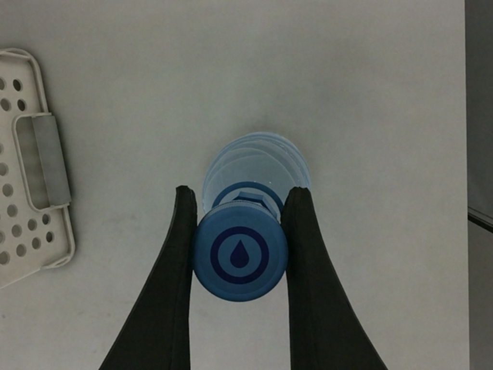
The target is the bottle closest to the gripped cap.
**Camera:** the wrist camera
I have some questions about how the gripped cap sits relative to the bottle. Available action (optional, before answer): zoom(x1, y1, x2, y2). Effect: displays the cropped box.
zoom(170, 140, 350, 320)
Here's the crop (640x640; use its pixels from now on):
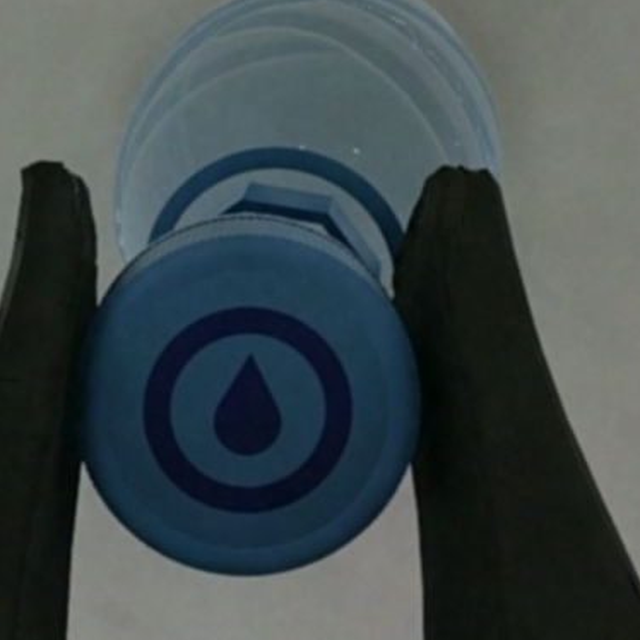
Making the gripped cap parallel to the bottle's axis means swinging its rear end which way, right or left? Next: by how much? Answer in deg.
left, 5 degrees
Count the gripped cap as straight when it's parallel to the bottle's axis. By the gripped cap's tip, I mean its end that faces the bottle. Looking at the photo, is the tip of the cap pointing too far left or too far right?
It's pointing too far left.
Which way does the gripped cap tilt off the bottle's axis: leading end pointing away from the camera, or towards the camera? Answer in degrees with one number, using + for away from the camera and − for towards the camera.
+7
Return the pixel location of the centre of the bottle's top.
(268, 307)
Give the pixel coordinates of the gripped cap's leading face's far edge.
(197, 527)
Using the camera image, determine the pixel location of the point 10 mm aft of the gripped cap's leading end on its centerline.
(247, 401)
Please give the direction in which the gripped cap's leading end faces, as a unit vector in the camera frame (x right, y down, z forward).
[-0.03, -0.08, 1.00]
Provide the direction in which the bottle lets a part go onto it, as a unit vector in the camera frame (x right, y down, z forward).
[0.09, -0.17, 0.98]
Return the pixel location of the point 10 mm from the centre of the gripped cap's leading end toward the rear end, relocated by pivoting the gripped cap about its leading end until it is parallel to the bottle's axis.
(234, 411)
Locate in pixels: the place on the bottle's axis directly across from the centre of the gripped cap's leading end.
(246, 372)
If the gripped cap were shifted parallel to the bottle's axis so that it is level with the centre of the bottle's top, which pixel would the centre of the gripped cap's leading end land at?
(267, 309)
